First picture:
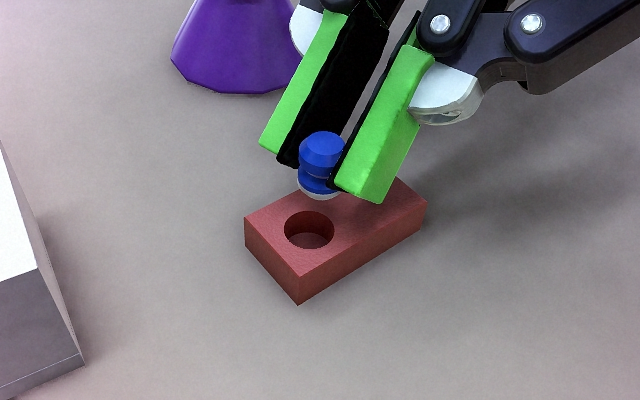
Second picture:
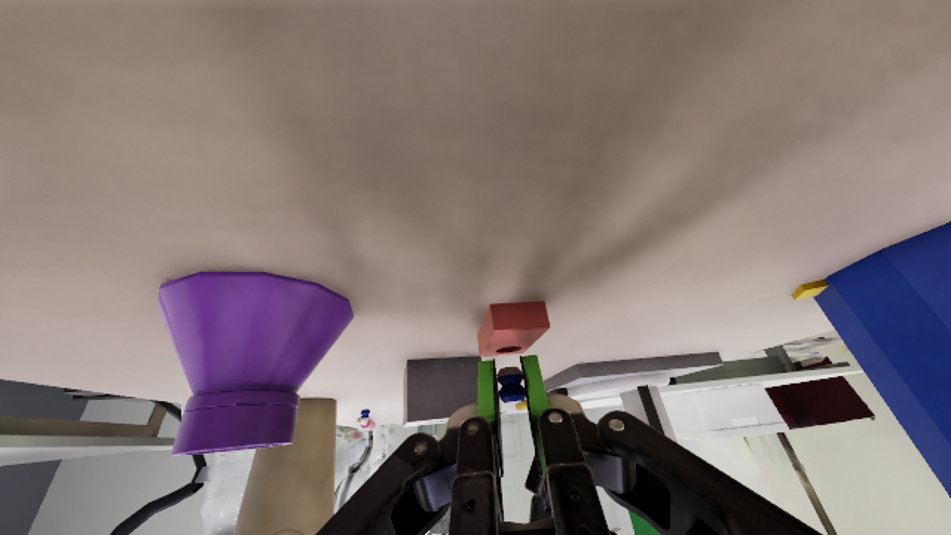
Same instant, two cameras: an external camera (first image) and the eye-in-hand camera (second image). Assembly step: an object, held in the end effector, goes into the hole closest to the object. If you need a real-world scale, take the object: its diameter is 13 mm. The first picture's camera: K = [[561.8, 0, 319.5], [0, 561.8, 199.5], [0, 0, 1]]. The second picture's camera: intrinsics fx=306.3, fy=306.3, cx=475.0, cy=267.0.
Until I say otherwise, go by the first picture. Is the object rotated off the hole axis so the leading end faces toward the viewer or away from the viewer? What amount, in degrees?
0°
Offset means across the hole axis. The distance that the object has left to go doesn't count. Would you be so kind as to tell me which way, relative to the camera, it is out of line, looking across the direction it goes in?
Away from the camera
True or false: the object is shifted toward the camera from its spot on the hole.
False
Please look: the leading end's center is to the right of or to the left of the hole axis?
Right
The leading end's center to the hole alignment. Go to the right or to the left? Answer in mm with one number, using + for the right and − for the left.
-2
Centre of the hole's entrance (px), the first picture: [309, 229]
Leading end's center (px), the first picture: [320, 188]
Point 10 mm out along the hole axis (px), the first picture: [311, 204]
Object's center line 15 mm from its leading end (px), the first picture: [324, 145]
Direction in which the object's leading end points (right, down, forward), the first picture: [-0.07, 0.70, 0.71]
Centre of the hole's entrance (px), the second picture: [508, 349]
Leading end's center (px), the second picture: [508, 368]
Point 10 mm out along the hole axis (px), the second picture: [511, 368]
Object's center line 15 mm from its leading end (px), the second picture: [513, 399]
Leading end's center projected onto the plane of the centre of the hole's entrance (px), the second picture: [505, 347]
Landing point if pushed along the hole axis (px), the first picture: [318, 214]
